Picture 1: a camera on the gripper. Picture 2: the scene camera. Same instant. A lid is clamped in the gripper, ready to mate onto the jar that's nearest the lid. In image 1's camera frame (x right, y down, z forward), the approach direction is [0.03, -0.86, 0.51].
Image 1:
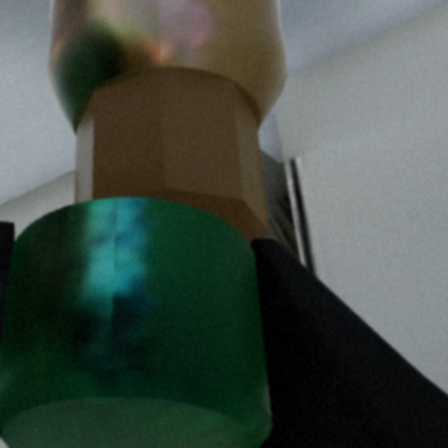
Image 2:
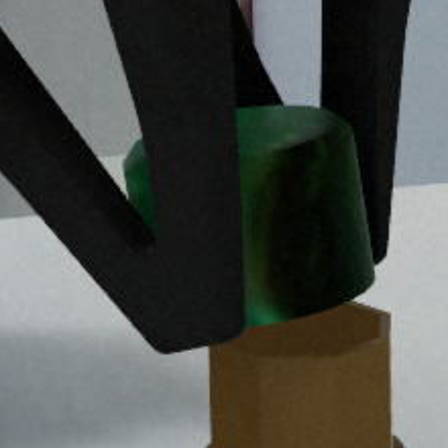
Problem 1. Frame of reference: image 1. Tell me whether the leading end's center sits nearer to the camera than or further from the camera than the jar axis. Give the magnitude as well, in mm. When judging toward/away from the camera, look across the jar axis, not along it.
nearer, 3.0 mm
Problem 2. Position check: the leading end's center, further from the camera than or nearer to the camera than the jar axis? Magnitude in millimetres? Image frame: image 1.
nearer, 3.0 mm
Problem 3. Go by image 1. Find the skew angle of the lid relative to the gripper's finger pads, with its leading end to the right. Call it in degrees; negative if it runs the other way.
0
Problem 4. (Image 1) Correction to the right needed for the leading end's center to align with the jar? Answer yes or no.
yes
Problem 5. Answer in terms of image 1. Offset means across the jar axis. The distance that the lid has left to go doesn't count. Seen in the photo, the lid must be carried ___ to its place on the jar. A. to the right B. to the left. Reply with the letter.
A
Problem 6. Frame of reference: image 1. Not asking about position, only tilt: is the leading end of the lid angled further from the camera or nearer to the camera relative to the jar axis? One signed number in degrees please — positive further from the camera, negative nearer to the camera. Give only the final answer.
7
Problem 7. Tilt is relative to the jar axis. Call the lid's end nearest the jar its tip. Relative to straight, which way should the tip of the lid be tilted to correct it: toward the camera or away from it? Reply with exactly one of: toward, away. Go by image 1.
toward
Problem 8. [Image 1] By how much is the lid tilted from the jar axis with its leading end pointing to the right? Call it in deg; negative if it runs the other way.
0
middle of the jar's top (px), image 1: (169, 237)
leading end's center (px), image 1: (131, 268)
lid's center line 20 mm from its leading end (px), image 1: (131, 419)
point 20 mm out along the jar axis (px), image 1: (176, 381)
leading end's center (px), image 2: (261, 292)
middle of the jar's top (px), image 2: (299, 325)
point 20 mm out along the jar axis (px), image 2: (295, 187)
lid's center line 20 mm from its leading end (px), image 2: (240, 152)
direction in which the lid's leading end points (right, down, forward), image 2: [0.14, 0.95, 0.27]
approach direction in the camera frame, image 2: [0.03, 0.95, 0.32]
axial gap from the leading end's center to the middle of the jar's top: 6.1 mm
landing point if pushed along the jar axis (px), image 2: (262, 334)
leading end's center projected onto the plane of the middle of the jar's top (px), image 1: (131, 227)
